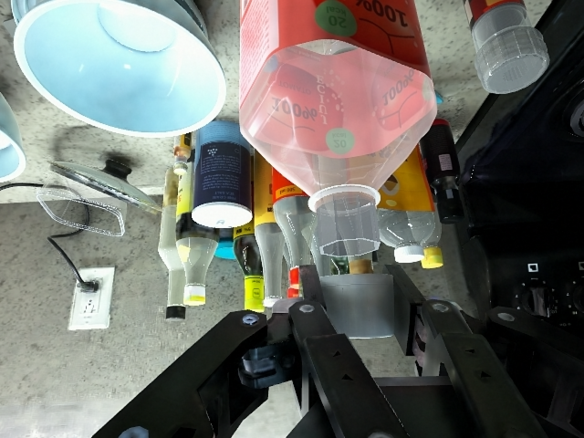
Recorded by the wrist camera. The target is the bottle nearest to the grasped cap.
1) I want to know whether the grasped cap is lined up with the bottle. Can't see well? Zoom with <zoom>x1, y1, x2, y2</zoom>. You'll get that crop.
<zoom>230, 210, 410, 390</zoom>
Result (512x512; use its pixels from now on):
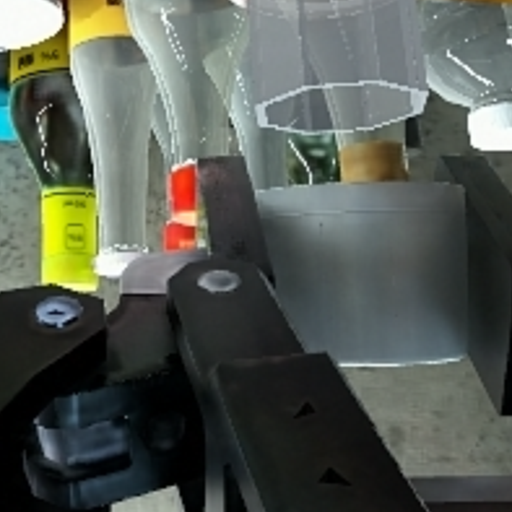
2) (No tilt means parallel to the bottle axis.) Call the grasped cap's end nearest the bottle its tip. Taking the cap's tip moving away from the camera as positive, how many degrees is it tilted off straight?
-7°
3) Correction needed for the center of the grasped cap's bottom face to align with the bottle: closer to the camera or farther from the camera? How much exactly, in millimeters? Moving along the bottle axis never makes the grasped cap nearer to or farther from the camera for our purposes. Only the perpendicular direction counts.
0 mm
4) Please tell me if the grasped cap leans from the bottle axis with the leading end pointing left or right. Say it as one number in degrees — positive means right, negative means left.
2
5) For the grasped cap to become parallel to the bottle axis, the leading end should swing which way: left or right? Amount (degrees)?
2° left
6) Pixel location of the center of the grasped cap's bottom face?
(350, 192)
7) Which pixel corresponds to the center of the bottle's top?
(340, 109)
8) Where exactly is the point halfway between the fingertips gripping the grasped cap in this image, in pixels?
(336, 212)
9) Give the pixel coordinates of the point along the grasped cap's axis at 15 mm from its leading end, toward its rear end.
(357, 298)
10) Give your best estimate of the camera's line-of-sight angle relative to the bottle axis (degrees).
73
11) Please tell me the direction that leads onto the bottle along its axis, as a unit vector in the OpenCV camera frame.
[-0.05, -0.93, 0.37]
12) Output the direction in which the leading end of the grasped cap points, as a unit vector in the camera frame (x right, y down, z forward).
[-0.03, -0.97, 0.25]
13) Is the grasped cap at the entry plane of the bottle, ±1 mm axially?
No
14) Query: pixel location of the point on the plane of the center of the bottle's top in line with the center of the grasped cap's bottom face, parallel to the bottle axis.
(341, 109)
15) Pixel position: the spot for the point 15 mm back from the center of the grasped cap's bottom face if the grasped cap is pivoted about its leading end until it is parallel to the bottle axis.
(361, 297)
